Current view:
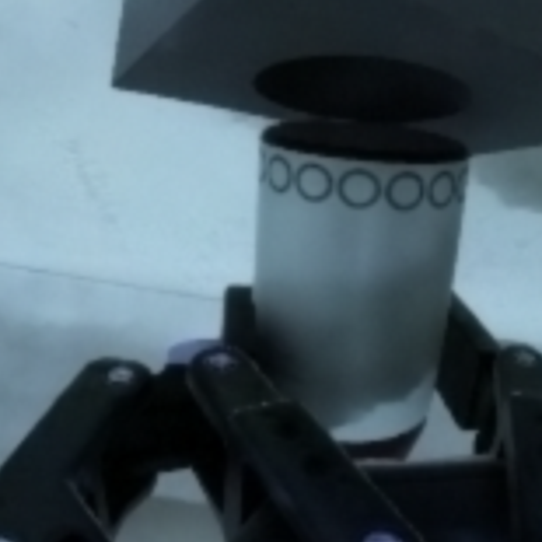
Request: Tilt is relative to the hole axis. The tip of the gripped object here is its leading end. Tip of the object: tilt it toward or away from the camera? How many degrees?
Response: Away, 21°
